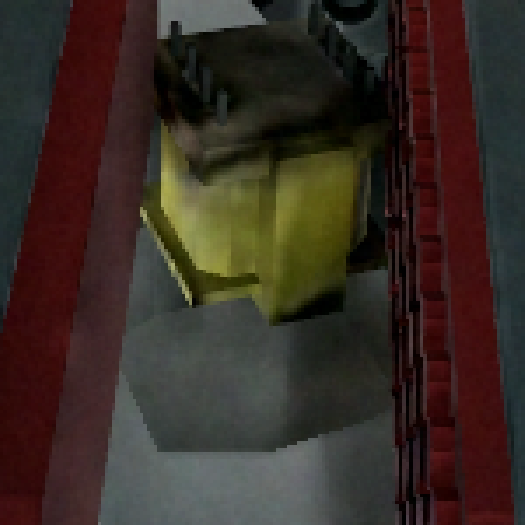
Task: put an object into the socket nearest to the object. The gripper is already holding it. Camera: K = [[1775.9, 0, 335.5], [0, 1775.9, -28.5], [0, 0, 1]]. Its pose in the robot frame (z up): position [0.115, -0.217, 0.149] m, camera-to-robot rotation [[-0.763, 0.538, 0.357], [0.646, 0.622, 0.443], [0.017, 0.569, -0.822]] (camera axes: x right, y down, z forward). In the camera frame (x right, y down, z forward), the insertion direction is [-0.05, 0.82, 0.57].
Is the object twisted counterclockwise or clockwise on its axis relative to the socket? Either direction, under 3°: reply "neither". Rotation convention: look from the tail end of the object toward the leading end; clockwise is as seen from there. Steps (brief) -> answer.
Across its leading end, its midline runs from (160, 265) to (358, 227)
Matched to the socket, that would run from (161, 267) to (357, 225)
So it's rolled about 2° clockwise
=> neither
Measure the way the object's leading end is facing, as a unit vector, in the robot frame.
[0.68, 0.72, 0.14]
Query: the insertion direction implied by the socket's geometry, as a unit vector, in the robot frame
[0.68, 0.73, 0.00]
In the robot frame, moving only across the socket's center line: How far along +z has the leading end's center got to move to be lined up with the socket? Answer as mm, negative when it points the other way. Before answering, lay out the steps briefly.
Move right ≈ -0.2 mm, along [-0.73, 0.68, 0.00]
Move farther from the camera ≈ -5.4 mm, along [0.00, 0.00, -1.00]
z: -0.2 × 0.0 + -5.4 × -1.0 = 5.4 mm
=> 5.4
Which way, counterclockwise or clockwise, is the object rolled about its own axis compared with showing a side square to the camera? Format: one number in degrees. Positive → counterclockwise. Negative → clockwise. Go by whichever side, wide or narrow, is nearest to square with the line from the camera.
22
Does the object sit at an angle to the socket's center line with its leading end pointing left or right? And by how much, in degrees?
Left, 1°
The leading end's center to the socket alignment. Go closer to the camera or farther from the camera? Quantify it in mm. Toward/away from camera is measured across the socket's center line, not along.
Closer, 5.4 mm
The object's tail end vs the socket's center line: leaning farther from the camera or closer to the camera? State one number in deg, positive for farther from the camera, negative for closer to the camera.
8
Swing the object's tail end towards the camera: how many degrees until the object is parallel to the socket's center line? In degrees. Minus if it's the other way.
8
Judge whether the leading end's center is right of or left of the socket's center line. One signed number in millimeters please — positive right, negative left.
0.2
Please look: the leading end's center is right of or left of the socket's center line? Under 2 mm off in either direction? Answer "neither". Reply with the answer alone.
neither
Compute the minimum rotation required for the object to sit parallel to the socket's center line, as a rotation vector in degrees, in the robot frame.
[-6, 5, 1]
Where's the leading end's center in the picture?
(261, 246)
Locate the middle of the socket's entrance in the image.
(256, 313)
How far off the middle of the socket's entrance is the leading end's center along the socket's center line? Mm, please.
1.3 mm
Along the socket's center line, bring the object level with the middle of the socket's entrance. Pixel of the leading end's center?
(260, 259)
